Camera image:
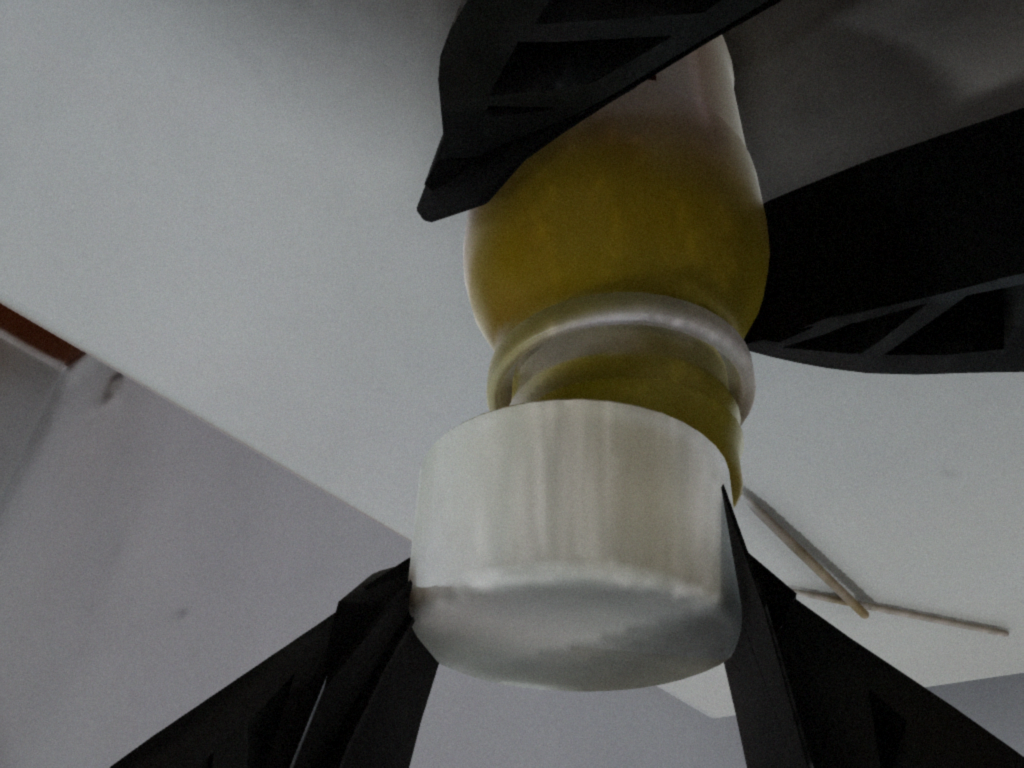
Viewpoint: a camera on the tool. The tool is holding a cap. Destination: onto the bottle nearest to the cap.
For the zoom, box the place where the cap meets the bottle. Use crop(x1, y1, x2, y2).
crop(270, 178, 860, 768)
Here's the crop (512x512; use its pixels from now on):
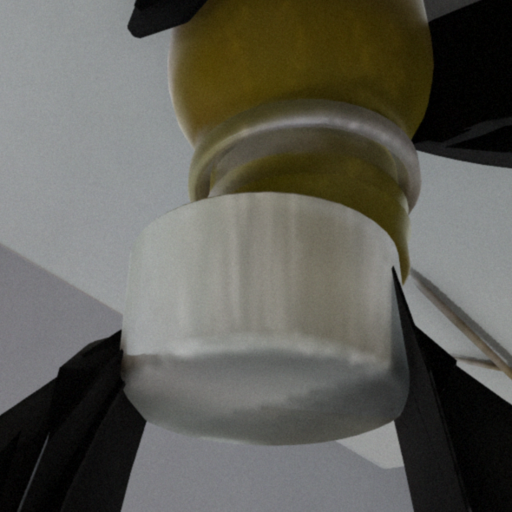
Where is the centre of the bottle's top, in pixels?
(311,283)
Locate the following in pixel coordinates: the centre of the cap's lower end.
(262,266)
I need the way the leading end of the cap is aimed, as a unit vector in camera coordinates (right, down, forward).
[0.04, -0.80, 0.59]
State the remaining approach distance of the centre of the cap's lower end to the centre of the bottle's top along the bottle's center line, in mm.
2.0 mm
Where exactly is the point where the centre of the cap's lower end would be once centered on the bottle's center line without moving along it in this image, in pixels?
(312,297)
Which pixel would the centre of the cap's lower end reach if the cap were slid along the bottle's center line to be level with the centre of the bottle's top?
(262,252)
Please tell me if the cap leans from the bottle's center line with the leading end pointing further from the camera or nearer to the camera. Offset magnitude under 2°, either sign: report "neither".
neither
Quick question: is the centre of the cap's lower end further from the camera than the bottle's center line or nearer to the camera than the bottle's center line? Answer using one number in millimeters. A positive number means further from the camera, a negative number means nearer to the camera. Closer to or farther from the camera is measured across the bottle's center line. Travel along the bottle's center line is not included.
-7.6
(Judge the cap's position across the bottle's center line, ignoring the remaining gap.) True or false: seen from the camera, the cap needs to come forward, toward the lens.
False
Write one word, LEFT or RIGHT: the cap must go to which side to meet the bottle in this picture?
RIGHT
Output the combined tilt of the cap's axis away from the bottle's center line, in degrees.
1
